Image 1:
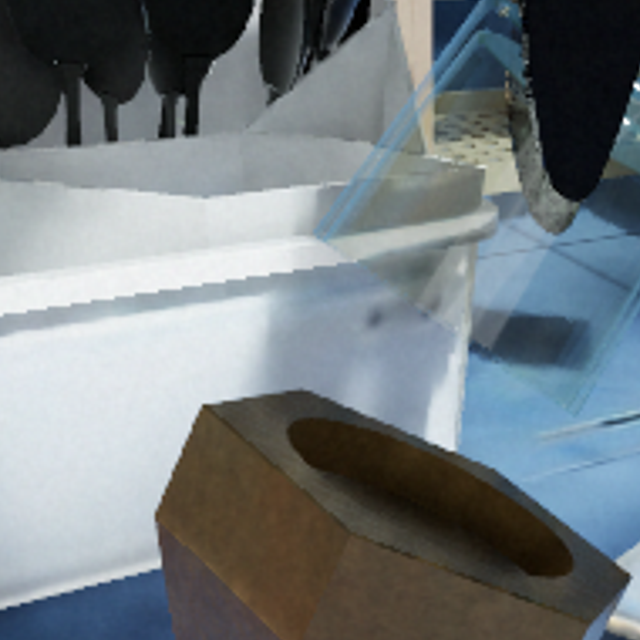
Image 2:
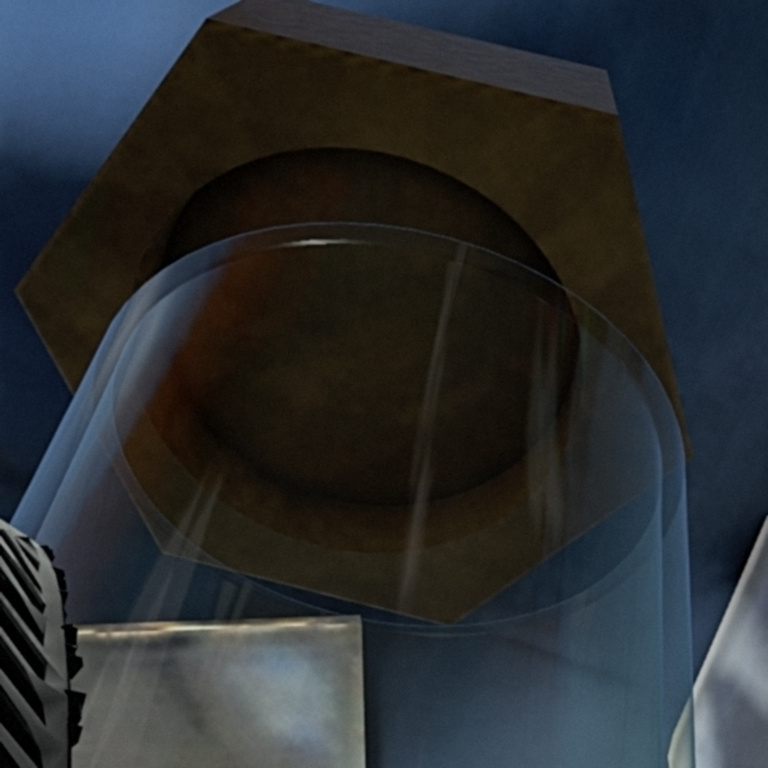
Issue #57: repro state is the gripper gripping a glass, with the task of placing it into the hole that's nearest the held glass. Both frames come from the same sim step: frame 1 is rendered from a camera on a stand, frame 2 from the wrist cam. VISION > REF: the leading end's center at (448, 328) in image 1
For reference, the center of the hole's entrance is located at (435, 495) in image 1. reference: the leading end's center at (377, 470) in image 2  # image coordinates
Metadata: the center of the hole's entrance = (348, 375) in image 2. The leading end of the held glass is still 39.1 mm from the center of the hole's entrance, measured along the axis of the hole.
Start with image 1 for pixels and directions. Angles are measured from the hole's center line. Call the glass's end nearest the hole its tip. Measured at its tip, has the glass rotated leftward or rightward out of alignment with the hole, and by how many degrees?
Leftward, 7°
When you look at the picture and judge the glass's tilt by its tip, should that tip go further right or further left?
The tip should go further right.
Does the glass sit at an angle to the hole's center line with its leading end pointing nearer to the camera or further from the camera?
nearer
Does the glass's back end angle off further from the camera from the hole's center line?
yes
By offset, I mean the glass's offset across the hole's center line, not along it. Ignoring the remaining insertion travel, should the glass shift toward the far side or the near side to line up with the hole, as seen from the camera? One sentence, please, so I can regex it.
It should shift toward the far side.
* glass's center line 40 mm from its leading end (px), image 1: (540, 186)
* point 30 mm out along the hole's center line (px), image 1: (487, 389)
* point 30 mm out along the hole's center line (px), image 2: (308, 479)
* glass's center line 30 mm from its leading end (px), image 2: (328, 686)
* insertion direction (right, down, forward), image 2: [0.15, -0.50, 0.85]
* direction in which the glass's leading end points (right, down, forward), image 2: [0.17, -0.68, 0.72]
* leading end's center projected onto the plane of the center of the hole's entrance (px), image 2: (416, 330)
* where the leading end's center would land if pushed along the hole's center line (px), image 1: (380, 471)
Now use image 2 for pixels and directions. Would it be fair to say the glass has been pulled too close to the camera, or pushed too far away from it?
pulled
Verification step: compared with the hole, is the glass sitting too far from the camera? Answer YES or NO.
NO
